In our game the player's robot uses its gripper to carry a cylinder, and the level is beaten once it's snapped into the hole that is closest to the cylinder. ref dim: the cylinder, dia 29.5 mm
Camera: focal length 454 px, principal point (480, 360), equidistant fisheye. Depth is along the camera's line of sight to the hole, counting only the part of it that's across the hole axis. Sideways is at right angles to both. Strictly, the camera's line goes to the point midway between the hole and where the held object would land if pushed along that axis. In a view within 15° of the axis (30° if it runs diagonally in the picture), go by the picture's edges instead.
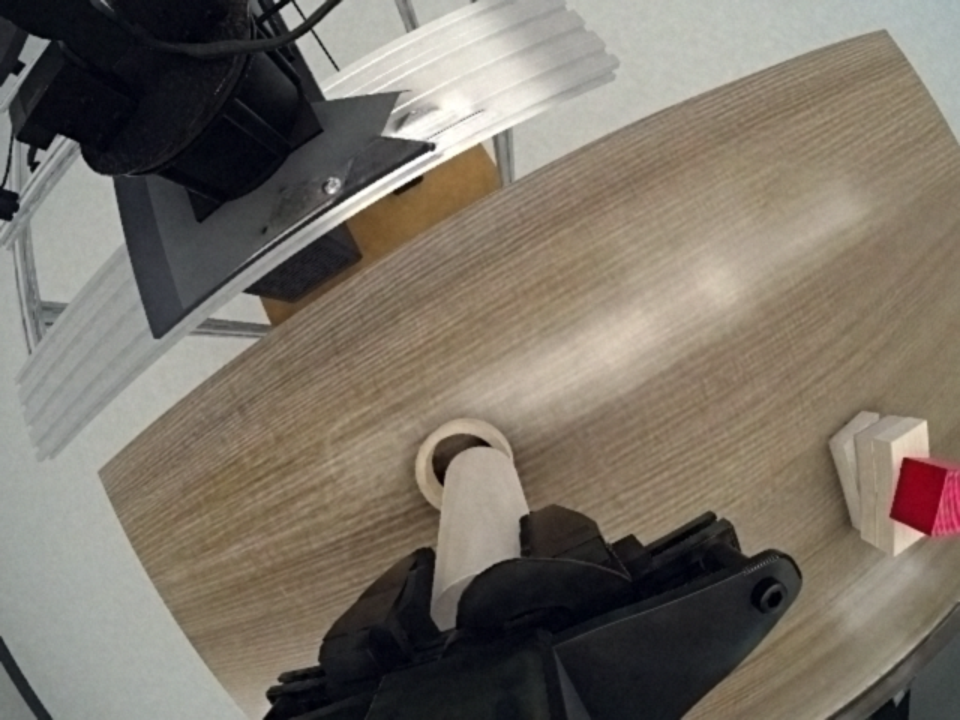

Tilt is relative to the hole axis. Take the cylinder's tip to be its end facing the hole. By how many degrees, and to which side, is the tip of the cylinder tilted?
8.6° to the left
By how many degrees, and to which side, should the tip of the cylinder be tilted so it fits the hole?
8.6° to the right
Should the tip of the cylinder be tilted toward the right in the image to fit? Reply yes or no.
yes
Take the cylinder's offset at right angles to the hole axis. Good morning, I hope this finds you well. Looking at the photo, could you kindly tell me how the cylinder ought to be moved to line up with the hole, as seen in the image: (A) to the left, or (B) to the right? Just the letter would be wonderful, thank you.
A
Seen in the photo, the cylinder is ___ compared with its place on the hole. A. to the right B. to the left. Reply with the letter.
A
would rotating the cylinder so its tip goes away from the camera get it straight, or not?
yes
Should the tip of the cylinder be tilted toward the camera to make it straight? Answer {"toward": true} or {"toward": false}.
{"toward": false}
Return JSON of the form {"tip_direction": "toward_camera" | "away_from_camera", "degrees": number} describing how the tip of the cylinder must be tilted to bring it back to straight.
{"tip_direction": "away_from_camera", "degrees": 2.1}
